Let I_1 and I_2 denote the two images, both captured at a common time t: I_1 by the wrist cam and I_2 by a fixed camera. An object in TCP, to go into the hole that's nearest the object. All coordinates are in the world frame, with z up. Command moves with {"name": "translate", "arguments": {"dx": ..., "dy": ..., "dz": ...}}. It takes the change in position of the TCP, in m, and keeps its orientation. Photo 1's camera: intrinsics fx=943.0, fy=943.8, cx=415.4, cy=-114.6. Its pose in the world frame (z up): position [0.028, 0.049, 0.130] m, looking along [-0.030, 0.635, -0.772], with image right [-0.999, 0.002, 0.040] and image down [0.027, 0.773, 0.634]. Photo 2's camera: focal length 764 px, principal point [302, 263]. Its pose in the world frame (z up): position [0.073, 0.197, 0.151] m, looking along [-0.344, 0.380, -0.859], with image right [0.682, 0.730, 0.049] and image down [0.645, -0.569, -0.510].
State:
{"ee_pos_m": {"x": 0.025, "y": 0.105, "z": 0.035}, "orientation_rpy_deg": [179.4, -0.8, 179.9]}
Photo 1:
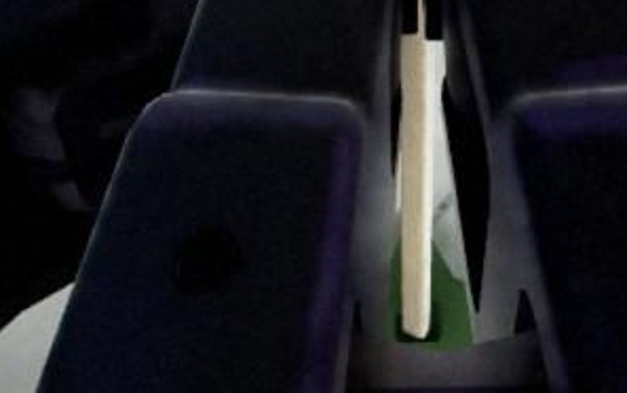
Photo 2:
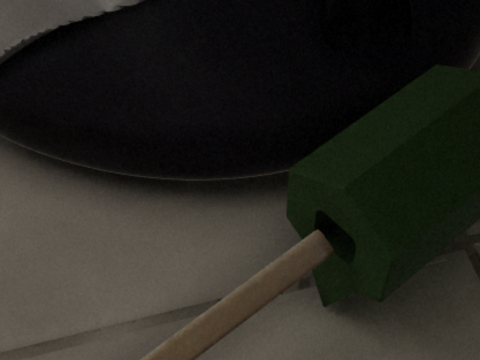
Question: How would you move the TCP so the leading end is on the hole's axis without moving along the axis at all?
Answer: {"name": "translate", "arguments": {"dx": -0.001, "dy": 0.000, "dz": -0.003}}
